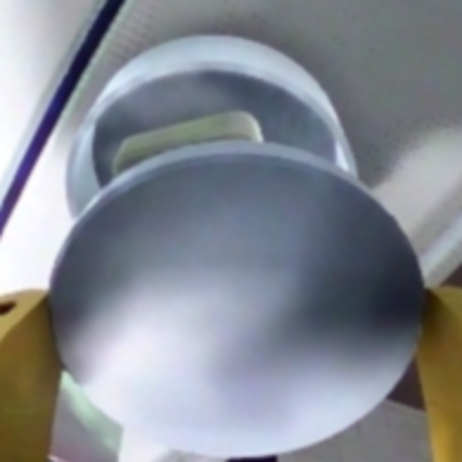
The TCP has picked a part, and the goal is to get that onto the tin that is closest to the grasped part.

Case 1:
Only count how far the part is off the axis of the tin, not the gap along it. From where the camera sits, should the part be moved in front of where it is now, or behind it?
in front
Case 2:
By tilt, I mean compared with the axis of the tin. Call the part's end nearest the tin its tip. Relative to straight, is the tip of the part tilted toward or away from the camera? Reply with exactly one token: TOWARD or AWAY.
AWAY
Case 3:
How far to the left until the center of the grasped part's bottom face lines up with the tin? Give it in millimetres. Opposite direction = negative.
+6.0
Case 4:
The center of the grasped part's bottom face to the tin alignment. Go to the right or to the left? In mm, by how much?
Left, 6.0 mm
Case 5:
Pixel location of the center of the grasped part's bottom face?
(236, 314)
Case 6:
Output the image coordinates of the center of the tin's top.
(210, 203)
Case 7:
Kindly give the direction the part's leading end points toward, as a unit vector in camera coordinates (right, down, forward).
[-0.01, -0.26, 0.97]
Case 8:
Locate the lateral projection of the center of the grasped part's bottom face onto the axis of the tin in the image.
(204, 279)
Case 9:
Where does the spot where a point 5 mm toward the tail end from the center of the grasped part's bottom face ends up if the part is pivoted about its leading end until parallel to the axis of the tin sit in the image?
(236, 333)
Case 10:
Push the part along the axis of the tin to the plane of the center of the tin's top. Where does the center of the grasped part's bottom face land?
(236, 236)
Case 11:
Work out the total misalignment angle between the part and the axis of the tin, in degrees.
10 degrees
